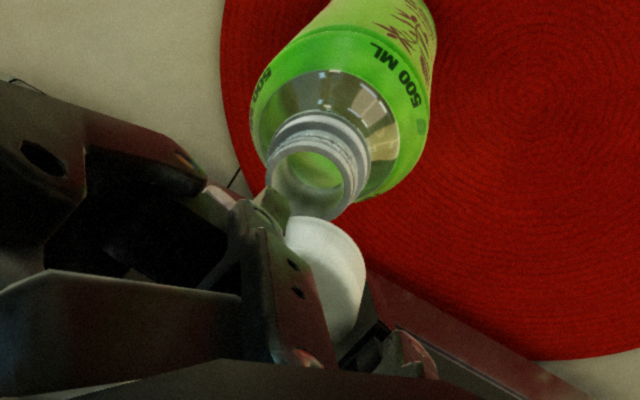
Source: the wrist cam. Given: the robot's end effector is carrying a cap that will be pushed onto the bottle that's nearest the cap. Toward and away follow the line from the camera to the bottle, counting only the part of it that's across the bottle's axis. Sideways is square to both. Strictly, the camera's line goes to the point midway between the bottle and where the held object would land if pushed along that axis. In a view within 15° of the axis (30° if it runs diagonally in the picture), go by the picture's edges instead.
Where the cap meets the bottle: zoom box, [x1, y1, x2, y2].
[190, 100, 450, 360]
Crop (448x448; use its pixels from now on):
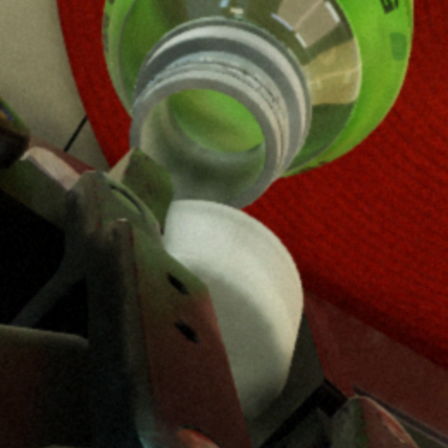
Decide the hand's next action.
Move the cap 8.3 mm left and 6.8 mm to the near side. Then guide it straight on.
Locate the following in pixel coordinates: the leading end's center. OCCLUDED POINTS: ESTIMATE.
x=201, y=288
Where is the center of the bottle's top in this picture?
x=202, y=148
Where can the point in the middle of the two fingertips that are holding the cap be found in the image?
x=187, y=276
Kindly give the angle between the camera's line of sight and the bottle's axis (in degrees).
27
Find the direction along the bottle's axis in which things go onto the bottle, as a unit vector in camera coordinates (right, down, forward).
[0.18, -0.43, 0.88]
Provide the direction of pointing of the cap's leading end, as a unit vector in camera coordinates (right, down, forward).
[0.17, -0.42, 0.89]
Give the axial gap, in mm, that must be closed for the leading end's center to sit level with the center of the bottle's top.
27.8 mm
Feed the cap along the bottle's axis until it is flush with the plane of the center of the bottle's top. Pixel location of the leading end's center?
x=234, y=201
